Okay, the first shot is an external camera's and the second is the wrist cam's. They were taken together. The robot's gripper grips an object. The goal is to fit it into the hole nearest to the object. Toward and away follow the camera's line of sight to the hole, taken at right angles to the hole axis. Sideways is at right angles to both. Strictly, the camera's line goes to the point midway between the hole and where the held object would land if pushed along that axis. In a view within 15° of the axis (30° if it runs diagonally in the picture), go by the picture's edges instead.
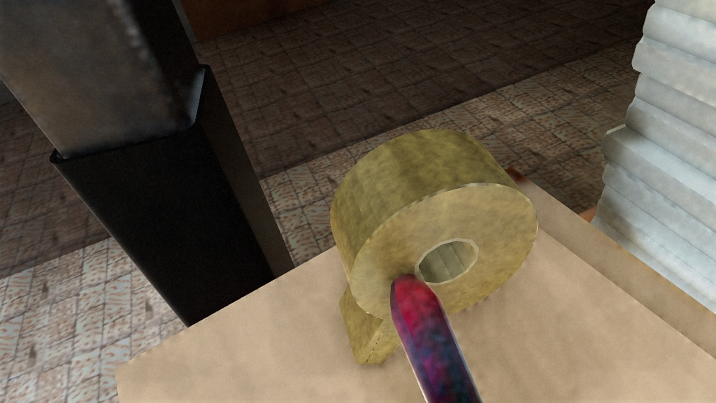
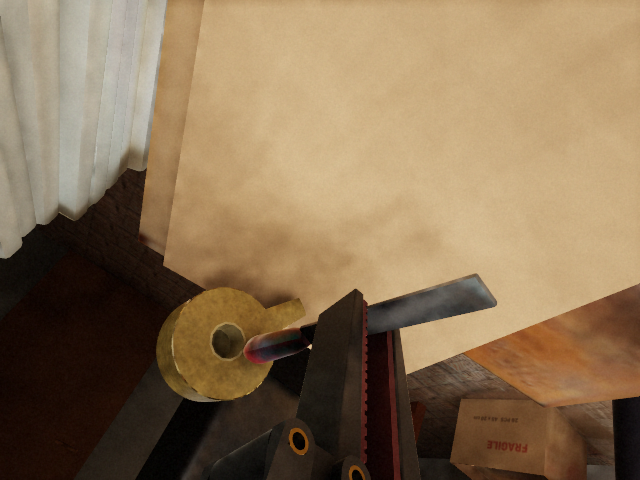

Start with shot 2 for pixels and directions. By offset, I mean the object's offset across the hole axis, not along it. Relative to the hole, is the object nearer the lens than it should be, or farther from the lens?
Farther
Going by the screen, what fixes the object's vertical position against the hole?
Bring it higher
